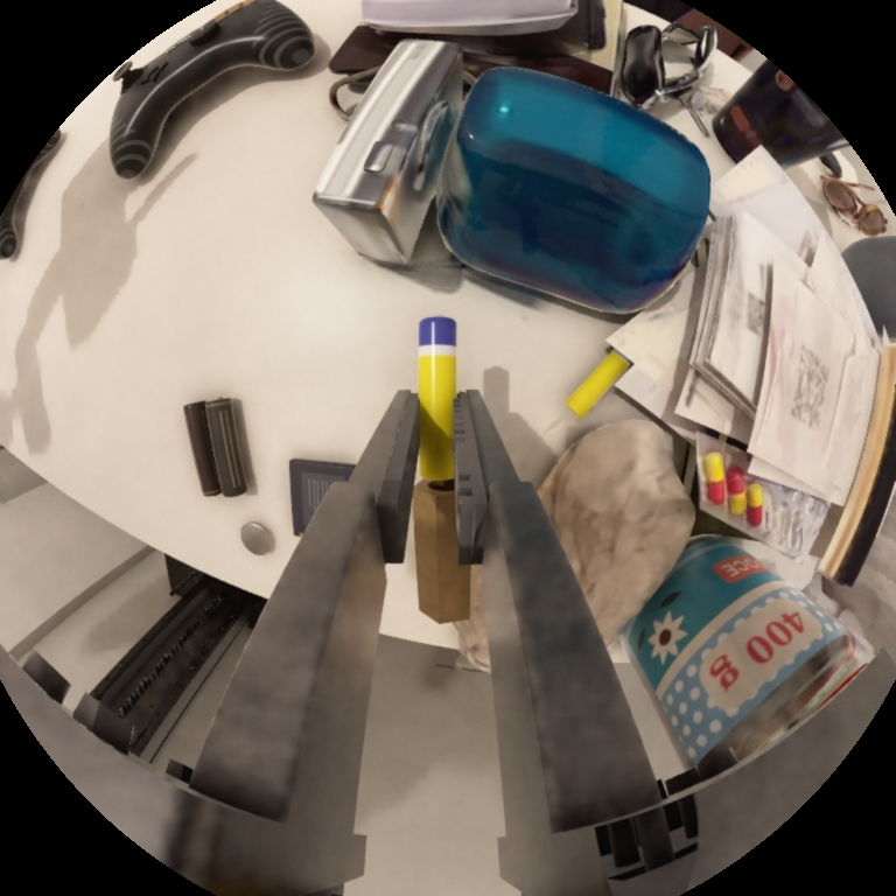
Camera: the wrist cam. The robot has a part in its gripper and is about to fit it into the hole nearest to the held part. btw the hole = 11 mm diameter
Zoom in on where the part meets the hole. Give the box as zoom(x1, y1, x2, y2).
zoom(360, 320, 590, 550)
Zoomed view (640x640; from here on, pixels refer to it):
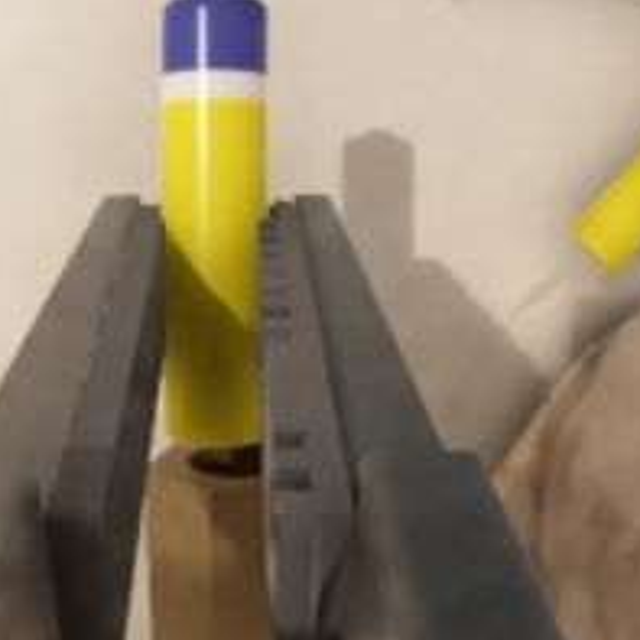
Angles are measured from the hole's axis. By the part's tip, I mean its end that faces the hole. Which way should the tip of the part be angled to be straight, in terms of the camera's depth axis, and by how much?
Away from the camera, 4.4°
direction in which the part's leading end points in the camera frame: [0.00, 0.99, 0.15]
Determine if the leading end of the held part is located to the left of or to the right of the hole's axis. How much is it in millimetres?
left, 2.4 mm
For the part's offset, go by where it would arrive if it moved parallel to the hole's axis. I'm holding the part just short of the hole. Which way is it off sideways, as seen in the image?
Left.
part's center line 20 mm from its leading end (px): [214, 235]
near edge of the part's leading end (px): [214, 451]
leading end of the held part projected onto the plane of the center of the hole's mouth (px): [215, 471]
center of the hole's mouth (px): [239, 459]
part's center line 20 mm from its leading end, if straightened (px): [211, 236]
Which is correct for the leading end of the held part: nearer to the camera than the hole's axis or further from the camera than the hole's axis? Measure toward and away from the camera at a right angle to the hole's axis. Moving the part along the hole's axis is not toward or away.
nearer
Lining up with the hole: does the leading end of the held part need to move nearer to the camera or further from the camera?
further
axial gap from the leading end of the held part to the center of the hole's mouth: 3.4 mm
